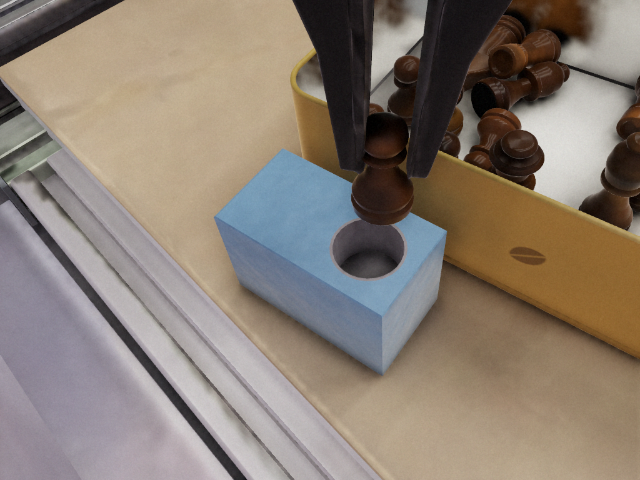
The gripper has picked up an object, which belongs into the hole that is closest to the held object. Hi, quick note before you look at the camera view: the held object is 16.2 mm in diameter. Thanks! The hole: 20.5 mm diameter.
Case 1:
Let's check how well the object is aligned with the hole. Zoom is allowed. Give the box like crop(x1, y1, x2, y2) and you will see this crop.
crop(250, 80, 490, 320)
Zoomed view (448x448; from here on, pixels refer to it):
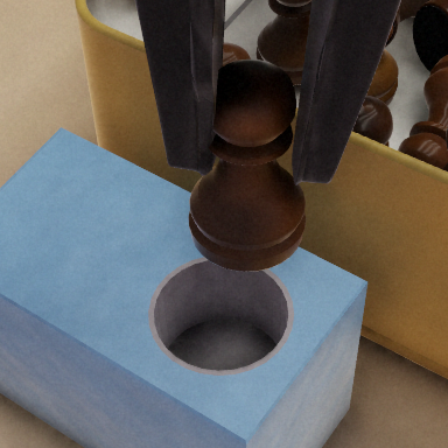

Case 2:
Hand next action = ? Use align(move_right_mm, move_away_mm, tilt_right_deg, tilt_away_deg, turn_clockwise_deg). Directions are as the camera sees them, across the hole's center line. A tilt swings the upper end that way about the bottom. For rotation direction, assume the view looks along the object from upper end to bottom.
align(-4.1, -1.4, -1, -7, 0)

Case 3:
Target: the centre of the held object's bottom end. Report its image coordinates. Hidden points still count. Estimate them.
(246, 234)

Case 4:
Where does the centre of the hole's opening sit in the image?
(220, 313)

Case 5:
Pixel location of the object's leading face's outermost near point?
(248, 275)

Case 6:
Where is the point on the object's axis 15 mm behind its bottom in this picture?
(248, 154)

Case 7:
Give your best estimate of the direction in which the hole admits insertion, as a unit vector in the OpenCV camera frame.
[0.09, 0.57, 0.82]

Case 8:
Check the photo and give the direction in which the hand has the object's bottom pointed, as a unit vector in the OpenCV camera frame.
[0.06, 0.66, 0.75]

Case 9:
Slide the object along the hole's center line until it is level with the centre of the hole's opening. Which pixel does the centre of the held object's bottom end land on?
(246, 304)
